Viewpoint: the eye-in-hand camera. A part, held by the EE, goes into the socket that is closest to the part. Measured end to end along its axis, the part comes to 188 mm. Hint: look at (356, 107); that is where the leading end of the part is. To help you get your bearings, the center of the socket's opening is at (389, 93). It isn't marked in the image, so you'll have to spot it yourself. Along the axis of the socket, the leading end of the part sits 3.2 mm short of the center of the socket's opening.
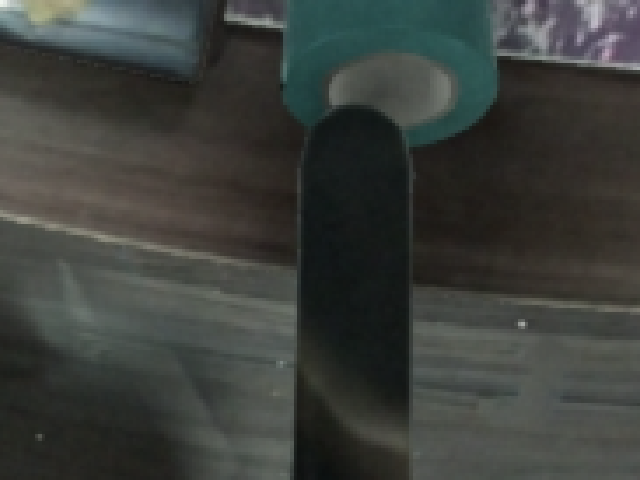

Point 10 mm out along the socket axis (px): (390, 142)
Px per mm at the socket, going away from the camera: 3.3
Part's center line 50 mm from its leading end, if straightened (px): (352, 391)
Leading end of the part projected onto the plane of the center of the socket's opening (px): (356, 91)
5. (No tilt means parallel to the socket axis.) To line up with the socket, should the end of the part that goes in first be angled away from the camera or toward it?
away
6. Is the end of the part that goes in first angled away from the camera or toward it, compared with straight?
toward
